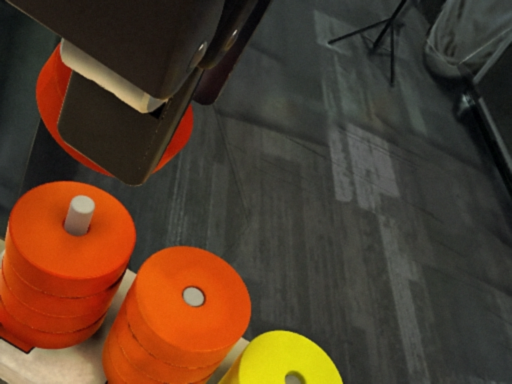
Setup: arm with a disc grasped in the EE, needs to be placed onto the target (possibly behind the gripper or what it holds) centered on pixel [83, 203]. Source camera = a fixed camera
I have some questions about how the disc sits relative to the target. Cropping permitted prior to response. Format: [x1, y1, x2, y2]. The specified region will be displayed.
[0, 30, 270, 300]
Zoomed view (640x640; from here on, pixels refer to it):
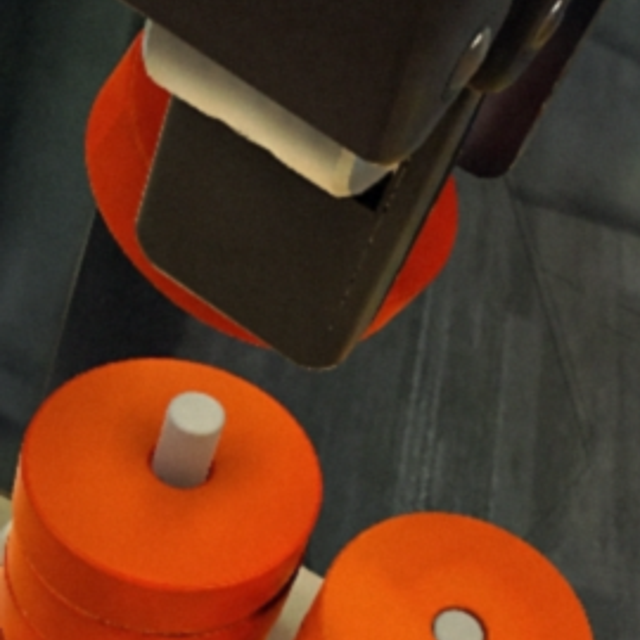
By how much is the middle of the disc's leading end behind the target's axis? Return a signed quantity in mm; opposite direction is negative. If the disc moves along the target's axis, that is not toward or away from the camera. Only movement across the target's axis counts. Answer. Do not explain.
0
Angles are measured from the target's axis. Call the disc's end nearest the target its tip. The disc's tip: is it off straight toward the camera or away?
Away, by 8°.
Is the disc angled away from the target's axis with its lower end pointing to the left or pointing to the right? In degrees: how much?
16 degrees left
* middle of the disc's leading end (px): (258, 198)
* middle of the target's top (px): (197, 411)
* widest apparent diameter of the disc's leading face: 366 px
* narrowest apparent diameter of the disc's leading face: 251 px
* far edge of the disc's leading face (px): (300, 87)
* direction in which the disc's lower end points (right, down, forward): [-0.63, 0.45, 0.64]
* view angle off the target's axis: 41 degrees
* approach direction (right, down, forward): [-0.39, 0.65, 0.65]
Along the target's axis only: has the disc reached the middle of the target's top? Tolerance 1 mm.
no
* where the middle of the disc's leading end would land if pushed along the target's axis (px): (192, 410)
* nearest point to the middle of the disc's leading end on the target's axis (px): (264, 200)
